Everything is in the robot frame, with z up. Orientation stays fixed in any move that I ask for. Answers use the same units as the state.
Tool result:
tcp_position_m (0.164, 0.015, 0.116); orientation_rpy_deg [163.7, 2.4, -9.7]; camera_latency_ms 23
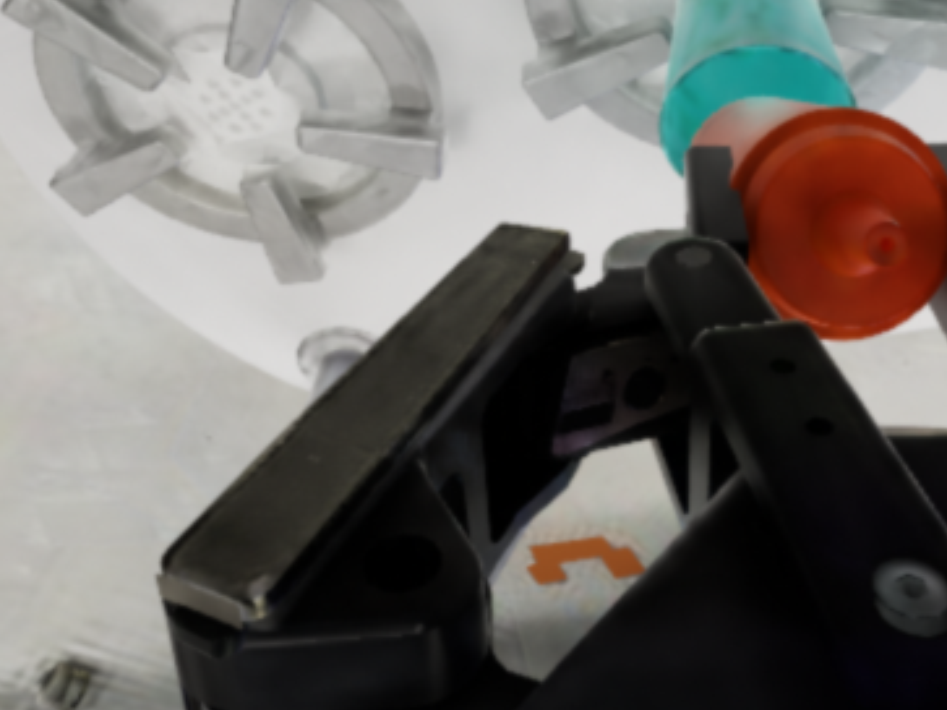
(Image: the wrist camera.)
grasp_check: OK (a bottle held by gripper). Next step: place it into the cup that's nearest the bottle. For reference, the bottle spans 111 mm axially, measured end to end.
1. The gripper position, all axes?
(0.164, 0.015, 0.116)
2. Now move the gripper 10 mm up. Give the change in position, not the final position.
(0.000, 0.000, 0.010)
